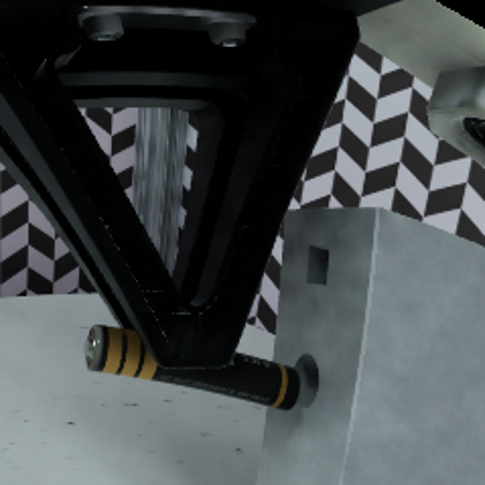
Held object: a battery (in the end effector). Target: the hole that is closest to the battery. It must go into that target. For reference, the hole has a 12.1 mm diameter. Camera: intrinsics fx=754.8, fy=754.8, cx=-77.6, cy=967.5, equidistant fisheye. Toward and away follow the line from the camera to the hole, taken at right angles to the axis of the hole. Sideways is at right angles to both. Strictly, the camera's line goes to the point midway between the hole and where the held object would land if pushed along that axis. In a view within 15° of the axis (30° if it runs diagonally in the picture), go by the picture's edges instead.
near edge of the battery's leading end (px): [304, 392]
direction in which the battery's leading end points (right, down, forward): [1.00, 0.02, 0.03]
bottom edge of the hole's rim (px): [302, 408]
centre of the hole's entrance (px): [305, 380]
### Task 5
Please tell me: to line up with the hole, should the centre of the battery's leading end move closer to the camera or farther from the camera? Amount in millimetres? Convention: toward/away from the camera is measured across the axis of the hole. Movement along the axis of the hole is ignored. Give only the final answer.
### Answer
closer, 1.2 mm
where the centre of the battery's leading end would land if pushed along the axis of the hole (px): [301, 391]
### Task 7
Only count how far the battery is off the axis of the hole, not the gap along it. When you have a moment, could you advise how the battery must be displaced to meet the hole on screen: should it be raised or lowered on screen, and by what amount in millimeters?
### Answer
Raised, 2.6 mm
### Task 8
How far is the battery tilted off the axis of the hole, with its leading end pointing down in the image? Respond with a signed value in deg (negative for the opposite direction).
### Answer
5
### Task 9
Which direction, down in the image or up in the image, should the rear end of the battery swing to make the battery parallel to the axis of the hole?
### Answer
down
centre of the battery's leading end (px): [293, 390]
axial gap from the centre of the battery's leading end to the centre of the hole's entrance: 2.0 mm
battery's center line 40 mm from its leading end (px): [104, 349]
